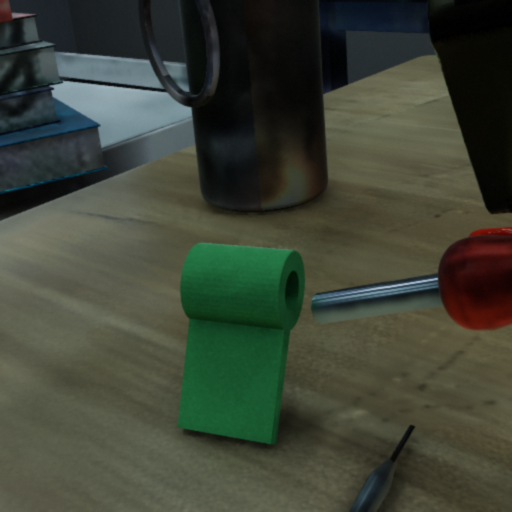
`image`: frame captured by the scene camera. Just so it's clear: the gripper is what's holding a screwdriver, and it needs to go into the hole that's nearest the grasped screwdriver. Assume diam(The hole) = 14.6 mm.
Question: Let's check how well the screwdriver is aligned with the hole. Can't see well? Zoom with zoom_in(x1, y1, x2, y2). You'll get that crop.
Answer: zoom_in(260, 230, 410, 380)
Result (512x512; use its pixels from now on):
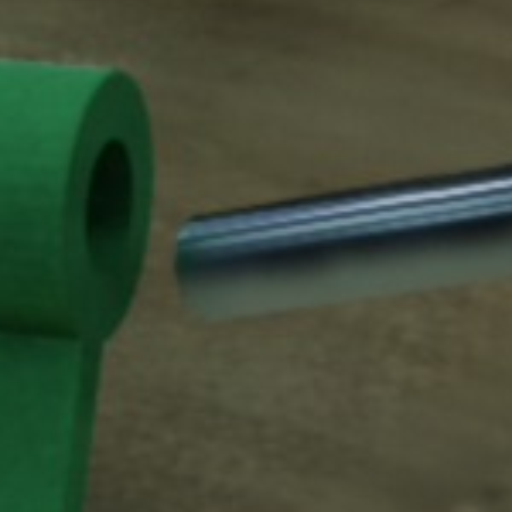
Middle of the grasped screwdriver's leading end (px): [201, 268]
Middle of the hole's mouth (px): [109, 207]
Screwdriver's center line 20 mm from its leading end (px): [373, 241]
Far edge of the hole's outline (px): [131, 210]
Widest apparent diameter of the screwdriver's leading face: 106 px
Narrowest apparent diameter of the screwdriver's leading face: 56 px
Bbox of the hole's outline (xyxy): [85, 138, 132, 277]
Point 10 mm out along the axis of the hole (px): [202, 217]
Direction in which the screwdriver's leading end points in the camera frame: [-0.79, 0.17, 0.58]
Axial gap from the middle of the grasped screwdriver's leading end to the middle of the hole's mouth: 10 mm
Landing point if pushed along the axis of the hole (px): [105, 257]
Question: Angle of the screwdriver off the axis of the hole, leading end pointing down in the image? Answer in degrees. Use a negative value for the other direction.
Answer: 12.7
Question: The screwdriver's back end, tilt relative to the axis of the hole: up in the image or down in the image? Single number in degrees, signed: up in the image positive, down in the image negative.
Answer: 12.7
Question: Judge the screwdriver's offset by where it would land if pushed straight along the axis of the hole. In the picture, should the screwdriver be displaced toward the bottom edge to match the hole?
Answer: No
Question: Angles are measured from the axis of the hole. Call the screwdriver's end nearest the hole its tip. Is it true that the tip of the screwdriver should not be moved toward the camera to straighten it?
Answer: No
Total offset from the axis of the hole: 5 mm
